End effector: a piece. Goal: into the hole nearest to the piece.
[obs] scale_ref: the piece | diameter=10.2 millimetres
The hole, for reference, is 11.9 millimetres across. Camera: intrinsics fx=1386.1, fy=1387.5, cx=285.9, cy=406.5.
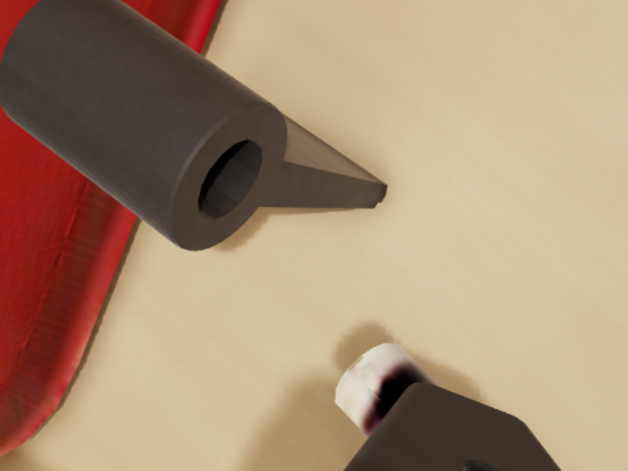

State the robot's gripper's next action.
Tilt the piece's tail end 8° toward the top of the picture and 3° further from the camera, pivoting on its leading end. Shift the piece 9.2 mm toward the top of the picture and 3.9 mm further from the camera. Then slide it straight in.
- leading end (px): (360, 367)
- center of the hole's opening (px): (230, 180)
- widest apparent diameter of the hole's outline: 93 px
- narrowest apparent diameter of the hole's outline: 45 px
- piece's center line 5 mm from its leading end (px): (387, 395)
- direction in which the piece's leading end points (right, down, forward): [-0.62, -0.68, 0.39]
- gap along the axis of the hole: 31.4 mm
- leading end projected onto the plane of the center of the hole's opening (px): (177, 228)
